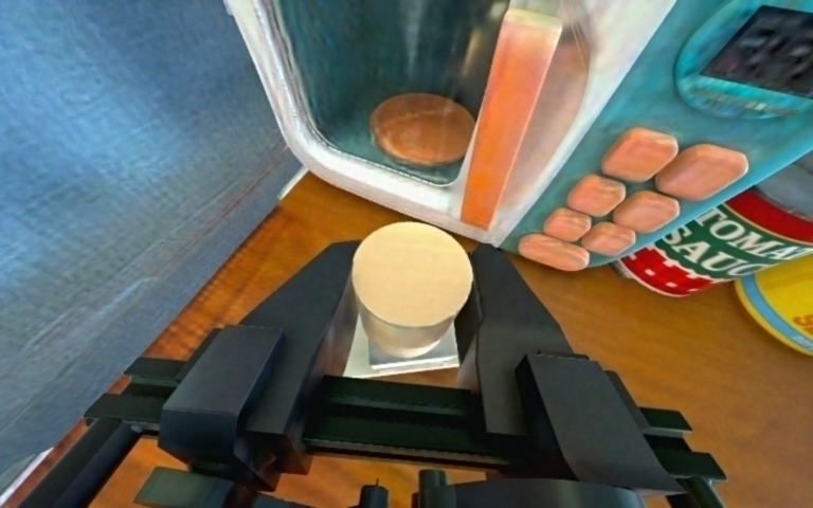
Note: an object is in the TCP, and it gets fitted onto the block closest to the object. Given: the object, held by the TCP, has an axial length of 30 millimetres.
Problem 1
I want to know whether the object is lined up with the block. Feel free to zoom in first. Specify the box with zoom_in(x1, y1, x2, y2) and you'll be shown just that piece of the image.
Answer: zoom_in(320, 240, 500, 420)
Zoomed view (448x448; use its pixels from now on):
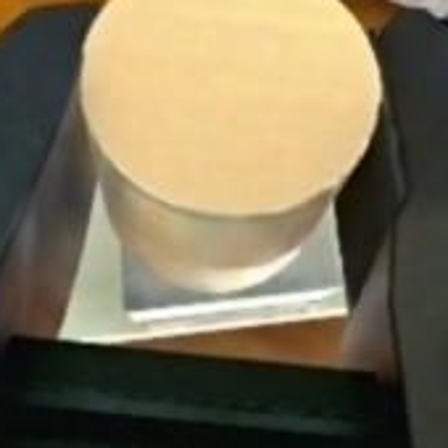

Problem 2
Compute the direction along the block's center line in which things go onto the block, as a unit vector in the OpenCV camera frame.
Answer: [-0.05, 0.48, 0.88]

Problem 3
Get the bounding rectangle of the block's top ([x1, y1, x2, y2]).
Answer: [114, 92, 346, 314]

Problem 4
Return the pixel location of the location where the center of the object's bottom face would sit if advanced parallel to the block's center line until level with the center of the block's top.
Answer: (209, 192)

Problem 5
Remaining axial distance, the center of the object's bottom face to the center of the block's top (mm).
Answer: Unclear when looking along the axis: roughly 0 to 10 mm. A side view would help.

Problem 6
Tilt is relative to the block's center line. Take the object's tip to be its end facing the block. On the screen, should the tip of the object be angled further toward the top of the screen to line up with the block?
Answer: Yes

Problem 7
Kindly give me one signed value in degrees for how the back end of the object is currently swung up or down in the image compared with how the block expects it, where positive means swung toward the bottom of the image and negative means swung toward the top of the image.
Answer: -5°

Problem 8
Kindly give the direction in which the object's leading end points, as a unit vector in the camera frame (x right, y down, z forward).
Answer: [-0.07, 0.56, 0.83]

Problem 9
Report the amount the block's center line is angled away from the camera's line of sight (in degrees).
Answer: 15°

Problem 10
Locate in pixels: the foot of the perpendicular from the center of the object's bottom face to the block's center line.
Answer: (227, 179)

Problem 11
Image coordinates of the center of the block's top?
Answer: (223, 193)

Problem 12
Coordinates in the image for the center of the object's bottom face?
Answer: (212, 179)

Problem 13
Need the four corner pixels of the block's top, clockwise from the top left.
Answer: (114, 108), (308, 92), (346, 288), (122, 314)
